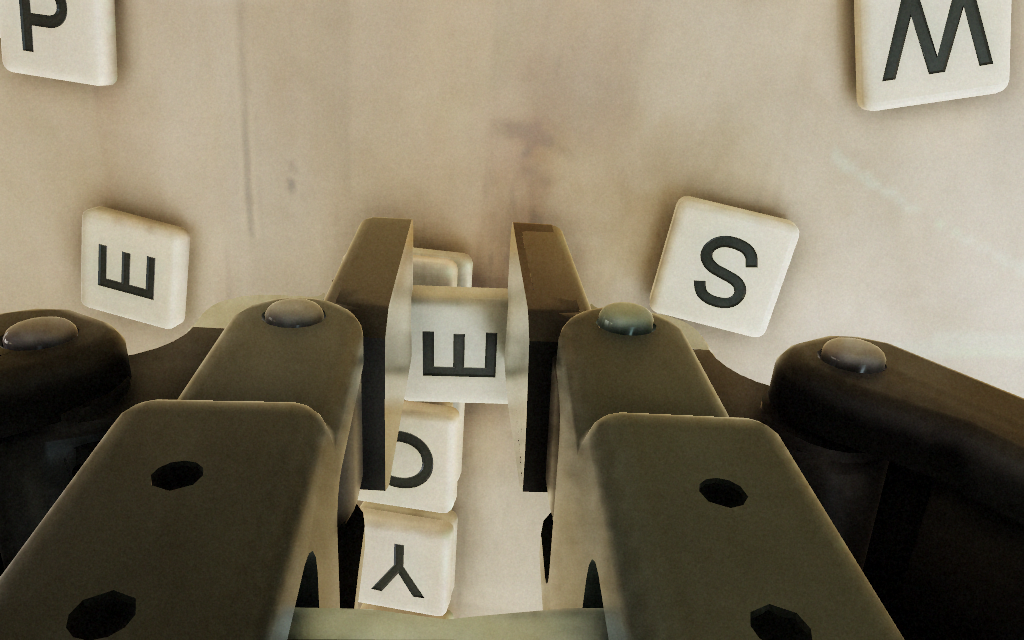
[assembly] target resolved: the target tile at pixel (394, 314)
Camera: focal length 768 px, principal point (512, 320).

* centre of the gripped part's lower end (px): (461, 339)
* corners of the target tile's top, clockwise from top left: (338, 252), (452, 265), (448, 375), (339, 361)
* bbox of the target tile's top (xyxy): [338, 252, 452, 375]
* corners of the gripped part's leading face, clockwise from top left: (399, 283), (526, 288), (518, 390), (401, 387)
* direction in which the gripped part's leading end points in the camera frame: [-0.02, -0.51, 0.86]
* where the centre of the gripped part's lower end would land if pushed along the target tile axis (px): (470, 327)
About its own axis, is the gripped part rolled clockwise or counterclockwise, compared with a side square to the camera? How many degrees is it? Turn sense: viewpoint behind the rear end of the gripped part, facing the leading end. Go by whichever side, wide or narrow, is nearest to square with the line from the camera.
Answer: counterclockwise, 2.0°
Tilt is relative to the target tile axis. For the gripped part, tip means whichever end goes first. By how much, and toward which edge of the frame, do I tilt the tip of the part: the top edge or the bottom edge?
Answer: 11.8° toward the bottom edge
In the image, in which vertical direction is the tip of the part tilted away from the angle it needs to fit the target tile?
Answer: Up
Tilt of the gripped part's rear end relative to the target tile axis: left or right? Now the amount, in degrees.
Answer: right, 11.1°
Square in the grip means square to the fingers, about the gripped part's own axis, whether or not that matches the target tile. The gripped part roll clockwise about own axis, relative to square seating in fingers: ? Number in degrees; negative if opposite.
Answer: -0.9
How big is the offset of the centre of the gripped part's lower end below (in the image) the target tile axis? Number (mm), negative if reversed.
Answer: +1.4
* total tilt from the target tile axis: 16.3°
